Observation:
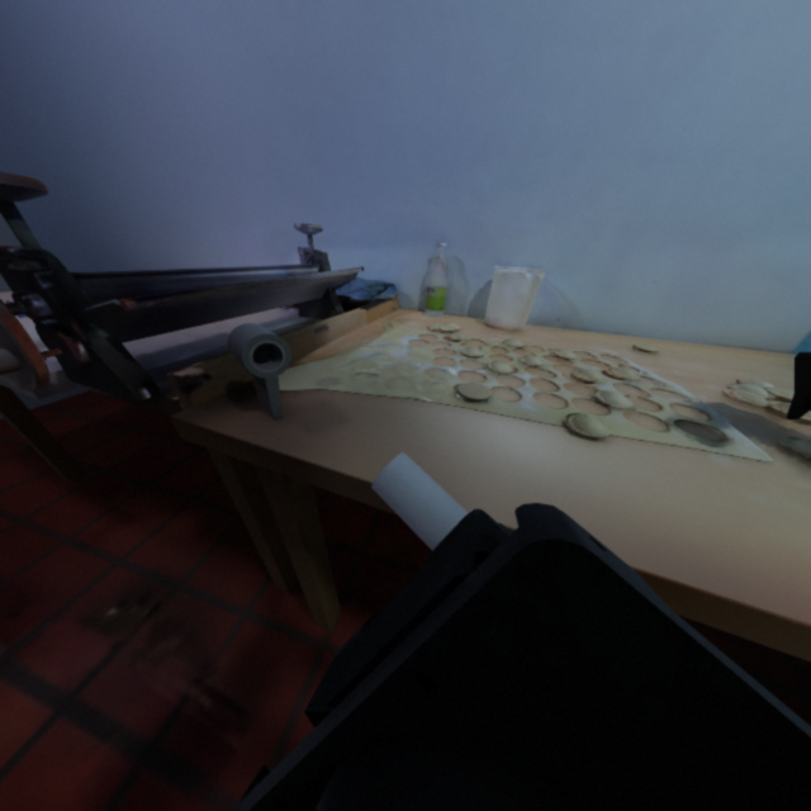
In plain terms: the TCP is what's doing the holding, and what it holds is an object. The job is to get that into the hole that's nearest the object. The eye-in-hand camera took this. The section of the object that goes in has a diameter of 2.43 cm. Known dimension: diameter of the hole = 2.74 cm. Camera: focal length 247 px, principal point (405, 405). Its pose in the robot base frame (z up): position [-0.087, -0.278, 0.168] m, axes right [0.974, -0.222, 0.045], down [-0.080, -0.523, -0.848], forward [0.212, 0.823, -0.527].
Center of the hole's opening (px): (268, 356)
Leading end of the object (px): (388, 469)
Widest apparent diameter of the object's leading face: 47 px
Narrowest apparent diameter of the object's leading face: 7 px
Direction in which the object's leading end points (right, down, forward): [-0.73, -0.63, 0.27]
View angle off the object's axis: 81°
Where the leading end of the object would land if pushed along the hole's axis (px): (259, 361)
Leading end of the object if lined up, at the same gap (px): (400, 457)

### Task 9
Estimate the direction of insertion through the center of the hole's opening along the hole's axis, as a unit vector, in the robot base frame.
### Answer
[-0.53, 0.85, 0.00]

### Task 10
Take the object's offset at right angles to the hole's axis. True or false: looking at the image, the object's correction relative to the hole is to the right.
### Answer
True

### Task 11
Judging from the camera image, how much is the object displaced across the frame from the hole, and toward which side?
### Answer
9 mm toward the left

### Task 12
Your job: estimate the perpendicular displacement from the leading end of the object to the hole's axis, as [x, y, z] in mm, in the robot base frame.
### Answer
[7.7, 4.8, 3.0]

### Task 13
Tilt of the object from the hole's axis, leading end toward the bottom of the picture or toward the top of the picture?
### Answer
Up

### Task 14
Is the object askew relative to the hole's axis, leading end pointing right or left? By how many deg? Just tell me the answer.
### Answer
Left, 6°

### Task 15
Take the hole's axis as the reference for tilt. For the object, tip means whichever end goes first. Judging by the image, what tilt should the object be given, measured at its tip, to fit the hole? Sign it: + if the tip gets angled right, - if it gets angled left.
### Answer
6°
